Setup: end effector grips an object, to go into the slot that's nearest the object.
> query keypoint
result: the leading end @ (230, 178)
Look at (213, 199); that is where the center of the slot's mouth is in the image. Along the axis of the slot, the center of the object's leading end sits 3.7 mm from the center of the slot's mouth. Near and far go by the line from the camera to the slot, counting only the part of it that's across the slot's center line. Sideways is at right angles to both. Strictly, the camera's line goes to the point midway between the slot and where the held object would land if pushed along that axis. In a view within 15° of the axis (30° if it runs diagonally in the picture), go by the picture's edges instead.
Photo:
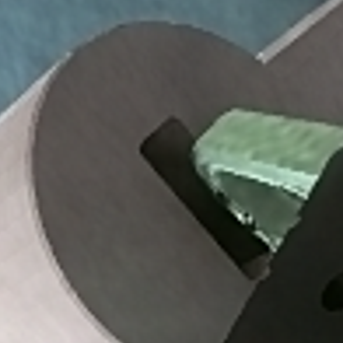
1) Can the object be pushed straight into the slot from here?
Not yet. Swing the object's tail end 21 degrees up in the image and 19 degrees farther from the camera, pivoting on its leading end. Twist it 9 degrees clockwise, as seen from its tail end. Shift the object 0.12 cm down in the image and 0.10 cm closer to the camera. Then guide it straight in.
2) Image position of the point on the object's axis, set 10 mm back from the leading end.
(272, 191)
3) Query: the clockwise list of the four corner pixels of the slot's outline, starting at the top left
(135, 147), (174, 112), (284, 246), (252, 284)
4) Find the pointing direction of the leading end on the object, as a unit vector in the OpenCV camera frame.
[-0.59, -0.24, 0.77]
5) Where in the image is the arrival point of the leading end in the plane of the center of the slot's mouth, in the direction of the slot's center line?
(214, 188)
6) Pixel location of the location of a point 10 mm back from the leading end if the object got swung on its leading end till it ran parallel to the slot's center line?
(279, 150)
